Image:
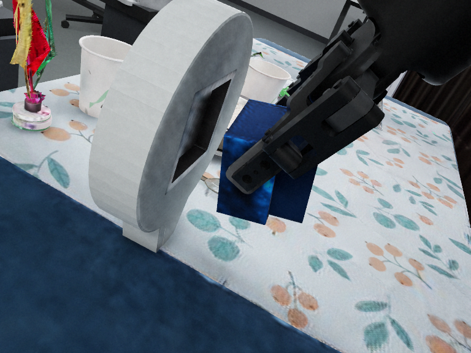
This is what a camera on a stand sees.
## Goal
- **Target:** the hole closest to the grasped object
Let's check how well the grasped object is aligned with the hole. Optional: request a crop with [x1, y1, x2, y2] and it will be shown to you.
[150, 0, 380, 230]
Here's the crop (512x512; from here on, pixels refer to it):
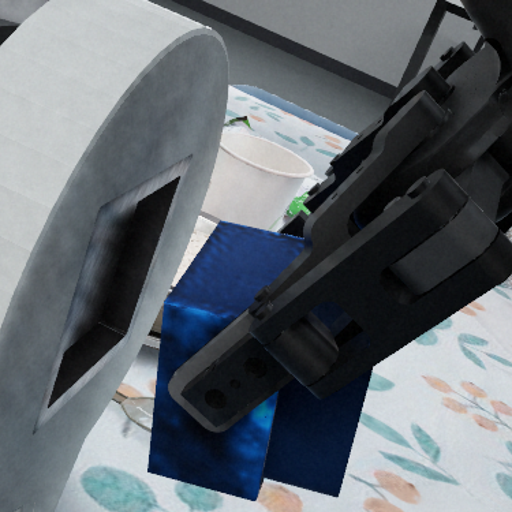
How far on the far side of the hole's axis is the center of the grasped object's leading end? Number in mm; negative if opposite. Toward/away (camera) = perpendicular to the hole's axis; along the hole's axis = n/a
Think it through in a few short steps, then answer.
Leading end at (185, 343), hole at (116, 287)
Gap along the axis ≈ 27.0 mm
Pushed straight in, it lands at (113, 308)
Its miss has a component of 5.6 px further from the camera
Scale that way ≈ 0.75 px/mm
Offset = 5.6 / 0.75 = 7.5 mm
Answer: 7.5
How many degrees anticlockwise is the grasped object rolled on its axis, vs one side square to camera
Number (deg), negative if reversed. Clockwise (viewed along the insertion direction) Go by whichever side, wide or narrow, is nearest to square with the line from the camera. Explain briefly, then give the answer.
Across its leading end, its midline runs from (176, 419) to (195, 256)
Square to the camera, that would run from (162, 436) to (207, 249)
So it's rolled about 32° anticlockwise
Answer: 32
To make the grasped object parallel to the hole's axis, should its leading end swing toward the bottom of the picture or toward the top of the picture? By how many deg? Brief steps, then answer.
Leading end at (185, 343)
50 mm back along its center line: (334, 379)
If it were straight, that would be at (323, 410)
The difference has a component of 32.1 px toward the top of the picture
At about 3.12 px/mm, that's 32.1 / 3.12 = 10.3 mm
Its back end leans asin(10.3 / 50) = 12° that way, so its leading end points toward the bottom of the picture
Answer: 12° up
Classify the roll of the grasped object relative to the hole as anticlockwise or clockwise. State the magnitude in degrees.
6° anticlockwise
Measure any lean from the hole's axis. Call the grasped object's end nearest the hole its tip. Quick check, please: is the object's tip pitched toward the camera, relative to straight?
No
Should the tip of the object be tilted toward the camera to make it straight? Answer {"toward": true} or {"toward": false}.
{"toward": true}
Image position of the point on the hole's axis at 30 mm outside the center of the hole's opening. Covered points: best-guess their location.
(199, 327)
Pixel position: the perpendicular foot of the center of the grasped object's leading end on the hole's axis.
(190, 323)
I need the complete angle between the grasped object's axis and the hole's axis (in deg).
12
